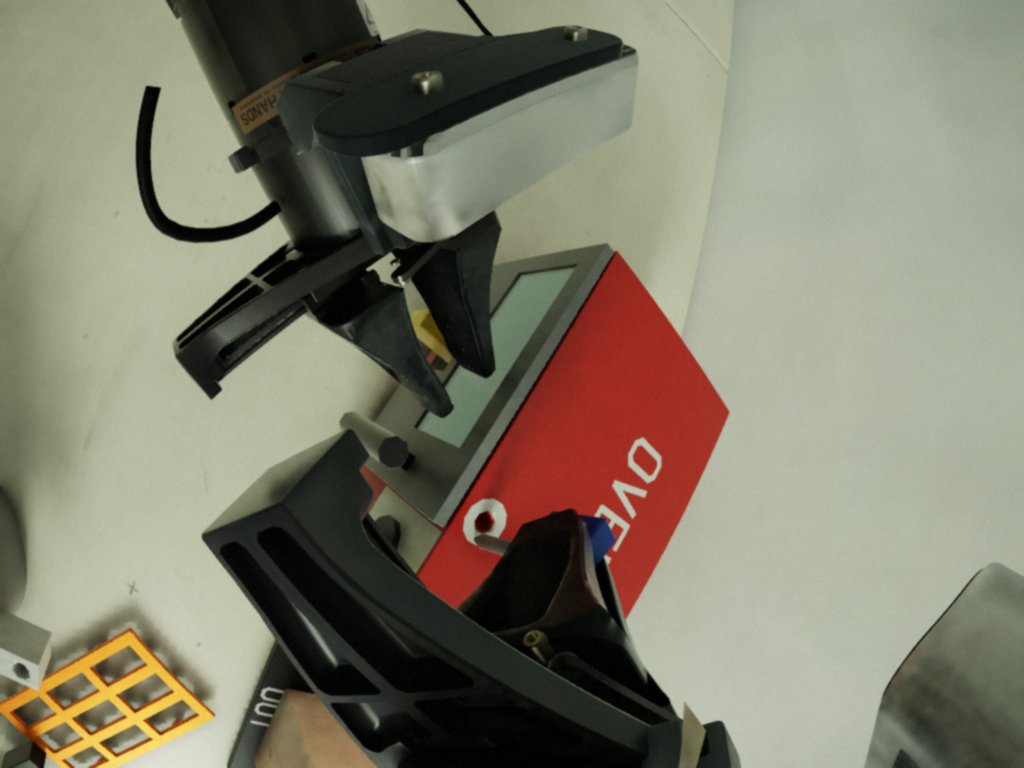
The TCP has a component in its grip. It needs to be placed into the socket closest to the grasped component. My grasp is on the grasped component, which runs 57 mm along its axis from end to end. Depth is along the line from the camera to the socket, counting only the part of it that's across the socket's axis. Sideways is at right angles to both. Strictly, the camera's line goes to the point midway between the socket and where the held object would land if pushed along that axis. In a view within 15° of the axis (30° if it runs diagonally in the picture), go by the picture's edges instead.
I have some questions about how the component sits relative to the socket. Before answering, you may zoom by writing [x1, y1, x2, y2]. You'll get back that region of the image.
[410, 490, 510, 590]
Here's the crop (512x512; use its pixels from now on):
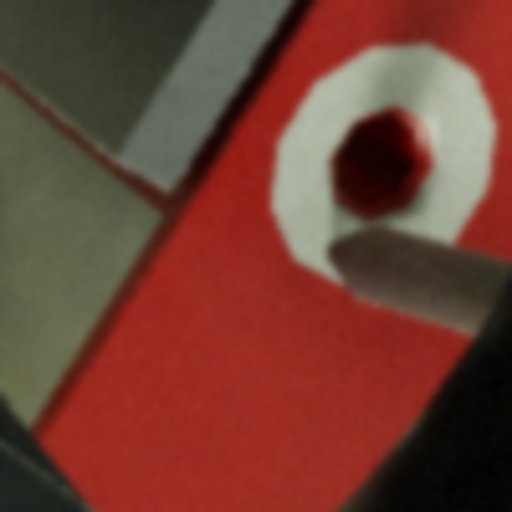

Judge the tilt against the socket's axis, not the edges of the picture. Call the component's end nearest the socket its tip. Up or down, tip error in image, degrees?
Down 11.2°

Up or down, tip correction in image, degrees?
Up 11.2°
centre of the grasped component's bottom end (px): (336, 251)
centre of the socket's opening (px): (386, 166)
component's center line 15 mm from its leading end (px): (453, 286)
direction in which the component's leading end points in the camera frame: [-0.63, 0.09, 0.78]
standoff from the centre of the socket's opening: 1.0 mm
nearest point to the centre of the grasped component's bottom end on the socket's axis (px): (393, 170)
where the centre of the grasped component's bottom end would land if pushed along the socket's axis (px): (329, 246)
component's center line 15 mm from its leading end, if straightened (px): (439, 325)
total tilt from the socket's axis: 11.6°
